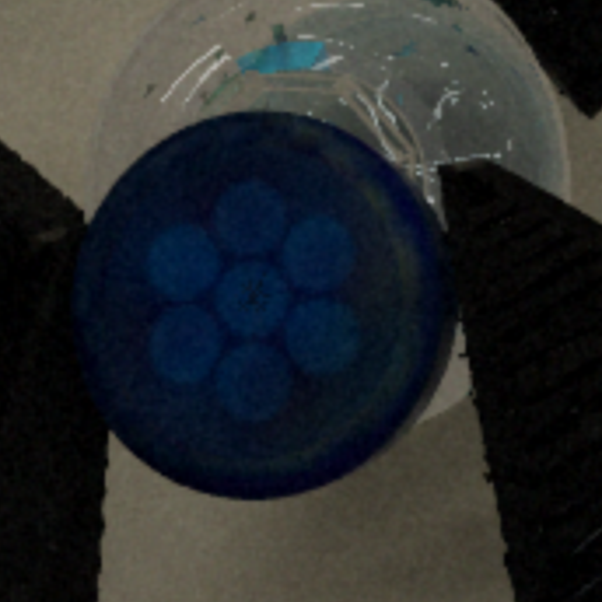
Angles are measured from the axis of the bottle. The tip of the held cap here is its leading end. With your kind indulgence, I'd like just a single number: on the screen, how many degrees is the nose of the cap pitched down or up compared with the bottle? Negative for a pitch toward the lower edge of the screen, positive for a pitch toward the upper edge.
-6°

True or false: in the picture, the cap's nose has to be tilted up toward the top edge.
True

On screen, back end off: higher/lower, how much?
Higher, 6°

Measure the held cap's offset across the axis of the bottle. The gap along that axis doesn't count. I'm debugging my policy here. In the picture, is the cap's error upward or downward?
Downward

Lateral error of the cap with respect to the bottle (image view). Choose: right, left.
Right

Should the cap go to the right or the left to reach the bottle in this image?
The left

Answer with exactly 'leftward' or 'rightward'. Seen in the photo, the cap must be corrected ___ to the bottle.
leftward
